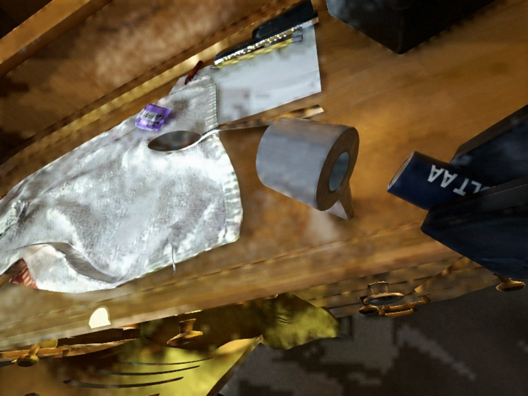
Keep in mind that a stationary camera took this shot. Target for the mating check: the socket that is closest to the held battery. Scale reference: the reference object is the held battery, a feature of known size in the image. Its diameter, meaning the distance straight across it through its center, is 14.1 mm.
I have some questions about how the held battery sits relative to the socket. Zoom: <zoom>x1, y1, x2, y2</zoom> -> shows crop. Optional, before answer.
<zoom>290, 60, 480, 250</zoom>
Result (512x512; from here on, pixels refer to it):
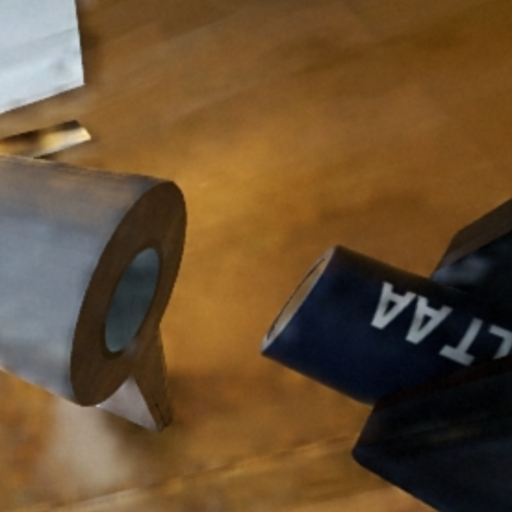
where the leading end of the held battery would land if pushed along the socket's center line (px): x=137, y=260
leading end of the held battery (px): x=292, y=299
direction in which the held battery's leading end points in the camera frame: [-0.79, -0.50, 0.35]
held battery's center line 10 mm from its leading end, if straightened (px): x=402, y=327
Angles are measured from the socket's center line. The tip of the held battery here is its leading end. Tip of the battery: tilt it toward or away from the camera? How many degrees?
Away, 13°
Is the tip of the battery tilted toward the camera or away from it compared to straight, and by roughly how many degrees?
Toward the camera, 13°
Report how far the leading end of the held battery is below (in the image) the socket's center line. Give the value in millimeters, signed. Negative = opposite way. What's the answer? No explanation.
-5.6
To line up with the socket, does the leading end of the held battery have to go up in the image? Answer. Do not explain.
no
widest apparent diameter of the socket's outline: 110 px
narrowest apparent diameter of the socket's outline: 37 px
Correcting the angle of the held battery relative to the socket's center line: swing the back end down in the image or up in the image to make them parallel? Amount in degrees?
up, 10 degrees
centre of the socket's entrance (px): x=132, y=301
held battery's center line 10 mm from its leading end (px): x=388, y=341
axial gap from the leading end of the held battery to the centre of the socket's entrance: 18.6 mm
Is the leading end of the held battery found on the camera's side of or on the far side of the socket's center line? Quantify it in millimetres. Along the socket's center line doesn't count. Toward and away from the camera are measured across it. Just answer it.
camera's side, 4.0 mm
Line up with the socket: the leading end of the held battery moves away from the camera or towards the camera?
away
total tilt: 16 degrees
